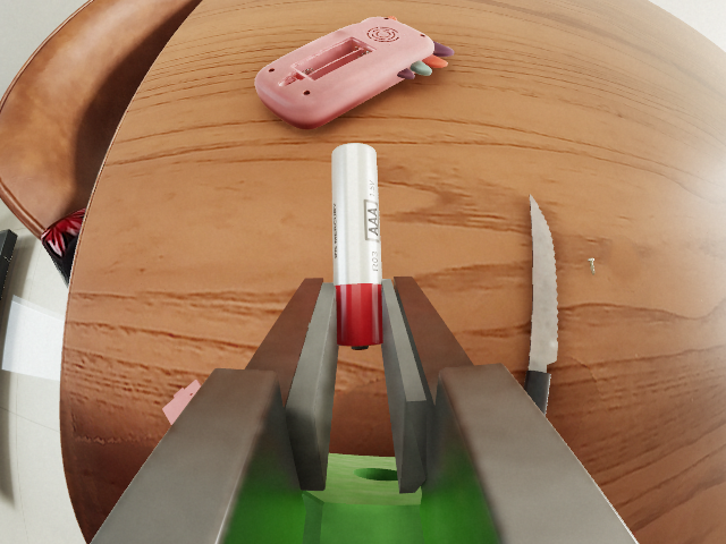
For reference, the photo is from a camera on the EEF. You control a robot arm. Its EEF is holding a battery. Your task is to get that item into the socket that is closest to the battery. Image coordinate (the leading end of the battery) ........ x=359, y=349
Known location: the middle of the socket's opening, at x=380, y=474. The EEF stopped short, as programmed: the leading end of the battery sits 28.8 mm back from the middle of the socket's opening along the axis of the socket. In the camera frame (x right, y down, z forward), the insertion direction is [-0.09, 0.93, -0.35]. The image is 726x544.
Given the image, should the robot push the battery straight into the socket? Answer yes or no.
No. Tilt the battery's tail end 6.5° right and 13.4° away from the camera, pivoting on its leading end. Move the battery 7.0 mm right and 11.9 mm away from the camera. Then slide it straight in.
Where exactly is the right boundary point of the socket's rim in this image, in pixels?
x=407, y=475
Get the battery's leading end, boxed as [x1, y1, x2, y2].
[335, 347, 384, 352]
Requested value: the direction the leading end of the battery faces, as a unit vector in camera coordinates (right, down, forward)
[0.03, 0.99, -0.13]
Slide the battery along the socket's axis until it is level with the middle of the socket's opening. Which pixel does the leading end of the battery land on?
x=347, y=484
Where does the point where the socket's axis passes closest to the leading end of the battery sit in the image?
x=390, y=358
